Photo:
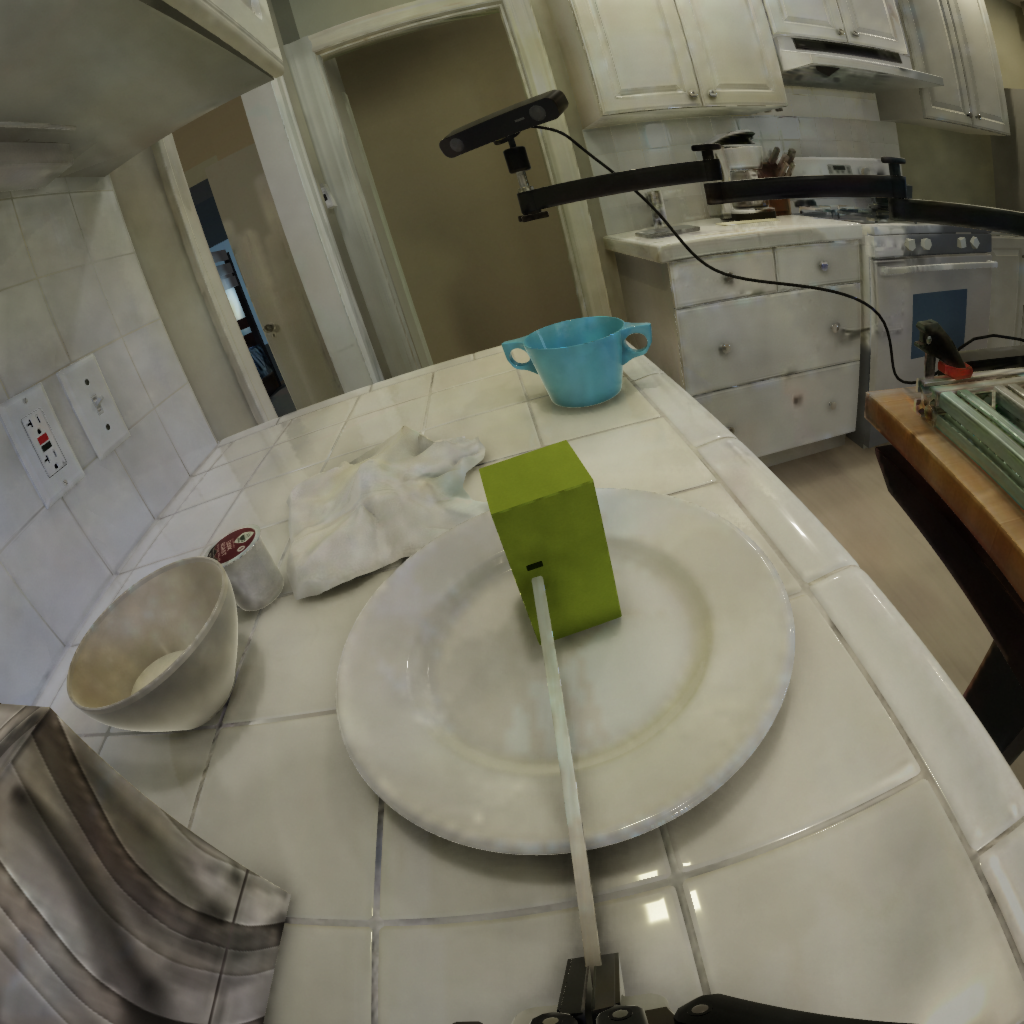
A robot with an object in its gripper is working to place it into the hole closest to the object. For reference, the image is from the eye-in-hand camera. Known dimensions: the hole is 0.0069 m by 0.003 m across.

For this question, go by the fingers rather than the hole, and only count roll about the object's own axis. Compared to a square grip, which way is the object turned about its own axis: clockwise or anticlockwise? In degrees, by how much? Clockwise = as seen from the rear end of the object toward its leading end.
anticlockwise, 8°
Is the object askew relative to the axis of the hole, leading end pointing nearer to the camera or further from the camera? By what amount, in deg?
nearer, 14°
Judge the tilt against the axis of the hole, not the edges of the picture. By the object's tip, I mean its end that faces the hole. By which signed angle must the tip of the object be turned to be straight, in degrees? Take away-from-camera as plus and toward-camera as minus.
+14°
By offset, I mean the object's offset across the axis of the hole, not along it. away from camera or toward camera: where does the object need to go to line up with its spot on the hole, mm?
toward camera, 3 mm
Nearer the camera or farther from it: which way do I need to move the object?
Nearer the camera.
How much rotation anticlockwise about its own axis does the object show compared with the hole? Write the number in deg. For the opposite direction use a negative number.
6
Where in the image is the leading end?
(537, 577)
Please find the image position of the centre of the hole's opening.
(534, 566)
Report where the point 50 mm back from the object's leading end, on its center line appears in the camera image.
(553, 689)
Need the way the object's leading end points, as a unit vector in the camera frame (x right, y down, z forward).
[-0.09, -0.73, 0.68]
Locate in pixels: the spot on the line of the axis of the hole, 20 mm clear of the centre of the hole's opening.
(545, 597)
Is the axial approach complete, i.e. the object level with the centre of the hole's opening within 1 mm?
no
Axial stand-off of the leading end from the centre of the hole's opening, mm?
4 mm
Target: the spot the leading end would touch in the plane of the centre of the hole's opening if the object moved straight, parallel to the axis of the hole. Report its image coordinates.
(535, 571)
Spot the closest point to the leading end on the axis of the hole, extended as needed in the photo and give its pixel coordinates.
(536, 571)
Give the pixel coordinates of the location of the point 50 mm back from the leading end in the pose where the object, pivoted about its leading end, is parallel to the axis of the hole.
(568, 667)
